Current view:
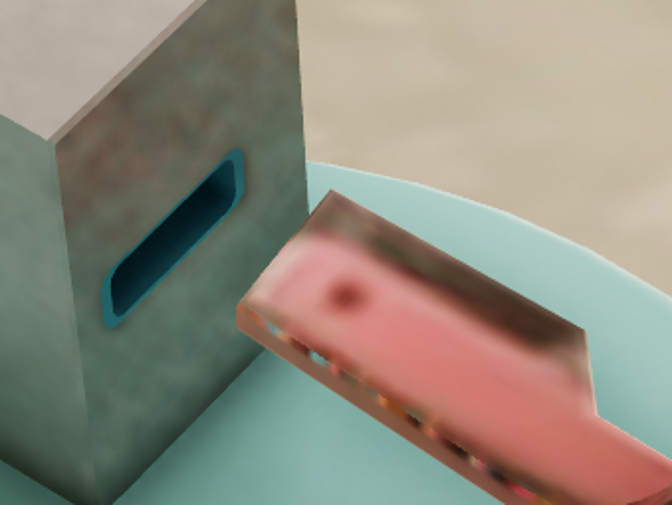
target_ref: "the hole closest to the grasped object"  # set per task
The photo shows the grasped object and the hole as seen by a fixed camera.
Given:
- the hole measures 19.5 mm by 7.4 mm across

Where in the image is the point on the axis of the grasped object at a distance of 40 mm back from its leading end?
(617, 450)
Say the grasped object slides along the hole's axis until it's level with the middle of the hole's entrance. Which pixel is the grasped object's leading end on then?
(225, 224)
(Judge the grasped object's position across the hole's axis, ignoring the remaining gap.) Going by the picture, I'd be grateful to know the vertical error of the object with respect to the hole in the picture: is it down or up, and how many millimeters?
Up, 4 mm
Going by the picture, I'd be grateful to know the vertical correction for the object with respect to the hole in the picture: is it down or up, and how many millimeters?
Down, 4 mm
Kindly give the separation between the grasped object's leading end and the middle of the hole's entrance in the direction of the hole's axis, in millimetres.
7 mm
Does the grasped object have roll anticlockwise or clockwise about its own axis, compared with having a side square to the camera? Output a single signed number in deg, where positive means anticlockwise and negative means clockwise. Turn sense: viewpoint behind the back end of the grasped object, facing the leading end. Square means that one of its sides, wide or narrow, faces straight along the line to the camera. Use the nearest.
-32
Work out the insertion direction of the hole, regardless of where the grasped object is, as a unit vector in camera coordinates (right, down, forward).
[-0.76, -0.42, 0.50]
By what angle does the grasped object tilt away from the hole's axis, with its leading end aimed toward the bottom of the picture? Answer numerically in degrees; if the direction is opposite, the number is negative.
-1
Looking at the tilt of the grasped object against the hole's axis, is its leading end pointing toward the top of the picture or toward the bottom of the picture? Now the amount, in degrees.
up, 1°
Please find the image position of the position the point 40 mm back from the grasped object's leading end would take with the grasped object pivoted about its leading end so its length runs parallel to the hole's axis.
(611, 441)
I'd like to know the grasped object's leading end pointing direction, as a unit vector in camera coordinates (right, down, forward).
[-0.78, -0.44, 0.44]
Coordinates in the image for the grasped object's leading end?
(279, 254)
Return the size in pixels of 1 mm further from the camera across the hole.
4.5
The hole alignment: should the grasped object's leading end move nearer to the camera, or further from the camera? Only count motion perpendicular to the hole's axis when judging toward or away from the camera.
nearer
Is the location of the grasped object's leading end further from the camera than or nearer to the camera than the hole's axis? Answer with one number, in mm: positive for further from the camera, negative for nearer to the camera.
9
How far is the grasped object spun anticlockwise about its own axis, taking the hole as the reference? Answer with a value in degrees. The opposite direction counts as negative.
1
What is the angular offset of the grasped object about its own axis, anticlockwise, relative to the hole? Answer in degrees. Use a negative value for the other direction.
1
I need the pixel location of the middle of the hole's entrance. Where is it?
(173, 237)
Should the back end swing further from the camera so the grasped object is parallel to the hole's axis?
no
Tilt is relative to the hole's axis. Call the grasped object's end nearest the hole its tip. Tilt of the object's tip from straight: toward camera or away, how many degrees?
Toward, 4°
